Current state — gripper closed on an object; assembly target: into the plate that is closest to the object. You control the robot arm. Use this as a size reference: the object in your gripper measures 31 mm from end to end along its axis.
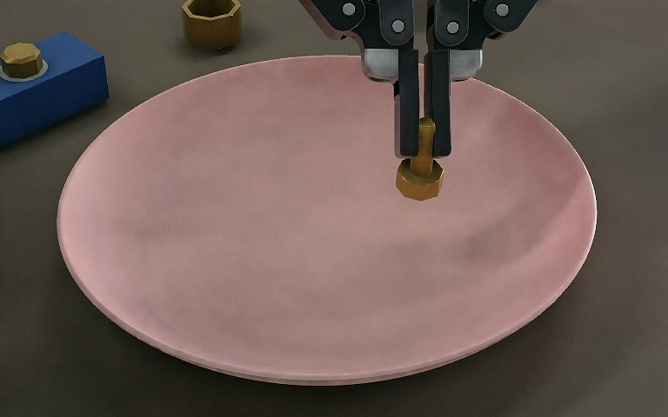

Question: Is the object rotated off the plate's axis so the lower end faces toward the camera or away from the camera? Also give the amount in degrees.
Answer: Away, 4°

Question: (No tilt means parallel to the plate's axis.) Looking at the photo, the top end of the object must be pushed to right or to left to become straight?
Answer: left

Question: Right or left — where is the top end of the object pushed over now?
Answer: It is pushed over to the right.

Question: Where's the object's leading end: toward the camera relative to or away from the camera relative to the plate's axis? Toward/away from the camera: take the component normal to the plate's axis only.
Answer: Toward

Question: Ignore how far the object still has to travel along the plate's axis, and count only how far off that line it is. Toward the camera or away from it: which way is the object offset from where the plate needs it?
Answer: Toward

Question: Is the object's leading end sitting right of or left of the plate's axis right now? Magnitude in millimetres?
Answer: Right, 34.6 mm

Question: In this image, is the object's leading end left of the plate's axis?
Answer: No
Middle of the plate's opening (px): (324, 193)
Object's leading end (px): (418, 188)
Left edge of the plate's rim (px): (65, 192)
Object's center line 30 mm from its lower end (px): (425, 123)
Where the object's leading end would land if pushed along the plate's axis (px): (418, 195)
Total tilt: 5°
